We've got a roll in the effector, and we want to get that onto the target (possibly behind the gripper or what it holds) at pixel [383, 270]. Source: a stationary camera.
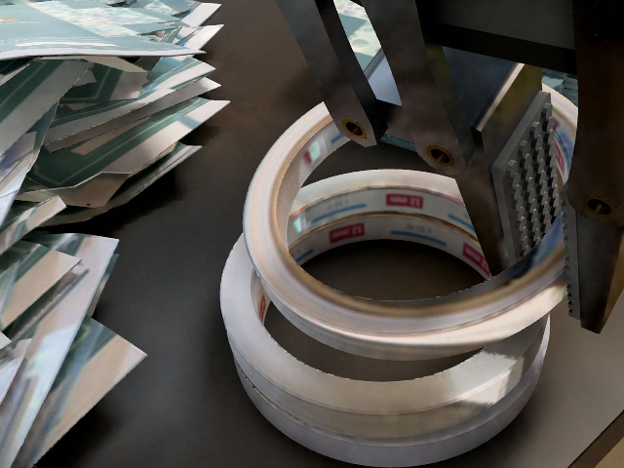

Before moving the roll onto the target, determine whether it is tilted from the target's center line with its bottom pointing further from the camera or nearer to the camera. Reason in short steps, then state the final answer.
If it were straight, the roll would be seen about 48° from end-on
It's seen about 42° from end-on
Its tail end leans 48 - 42 = 6° nearer to the camera, so its bottom points further from the camera
Answer: Further

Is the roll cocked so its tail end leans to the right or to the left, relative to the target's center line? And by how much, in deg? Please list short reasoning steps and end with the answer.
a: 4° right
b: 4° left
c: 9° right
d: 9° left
Bottom at (420, 208)
10 mm back along its center line: (415, 183)
If it were straight, that would be at (422, 180)
The difference has a component of 6.2 px to the left
At about 3.83 px/mm, that's 6.2 / 3.83 = 1.6 mm
Its tail end leans asin(1.6 / 10) = 9° that way, so its bottom points to the right
Answer: d

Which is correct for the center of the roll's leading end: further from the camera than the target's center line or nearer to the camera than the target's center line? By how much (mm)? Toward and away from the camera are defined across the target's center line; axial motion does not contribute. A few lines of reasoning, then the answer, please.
Bottom at (420, 208), target at (383, 270)
Gap along the axis ≈ 19.3 mm
Pushed straight on, it lands at (418, 257)
Its miss has a component of 13.9 px further from the camera
Scale that way ≈ 2.49 px/mm
Offset = 13.9 / 2.49 = 5.6 mm
Answer: Further, 5.6 mm
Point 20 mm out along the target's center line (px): (383, 219)
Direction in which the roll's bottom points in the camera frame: [0.24, 0.63, 0.74]
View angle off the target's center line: 43°
